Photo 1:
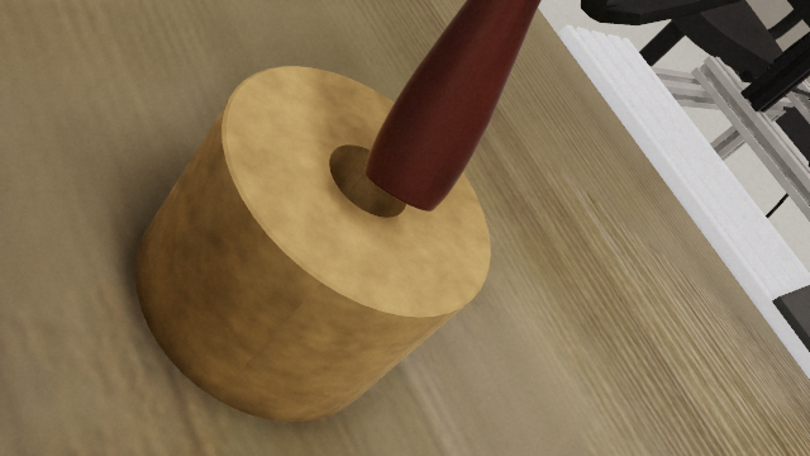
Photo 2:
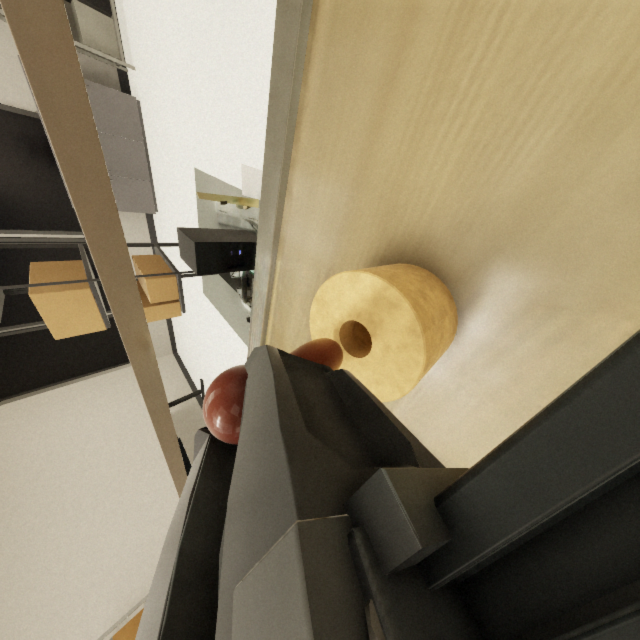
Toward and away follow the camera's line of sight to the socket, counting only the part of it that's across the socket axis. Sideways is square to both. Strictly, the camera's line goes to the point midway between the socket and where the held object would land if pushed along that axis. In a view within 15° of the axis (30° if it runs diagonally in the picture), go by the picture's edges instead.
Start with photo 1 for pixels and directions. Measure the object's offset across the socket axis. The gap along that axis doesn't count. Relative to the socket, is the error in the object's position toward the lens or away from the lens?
Toward the lens
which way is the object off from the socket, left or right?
right
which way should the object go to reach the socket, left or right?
left
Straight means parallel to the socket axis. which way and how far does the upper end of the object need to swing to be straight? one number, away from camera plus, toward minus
-25°
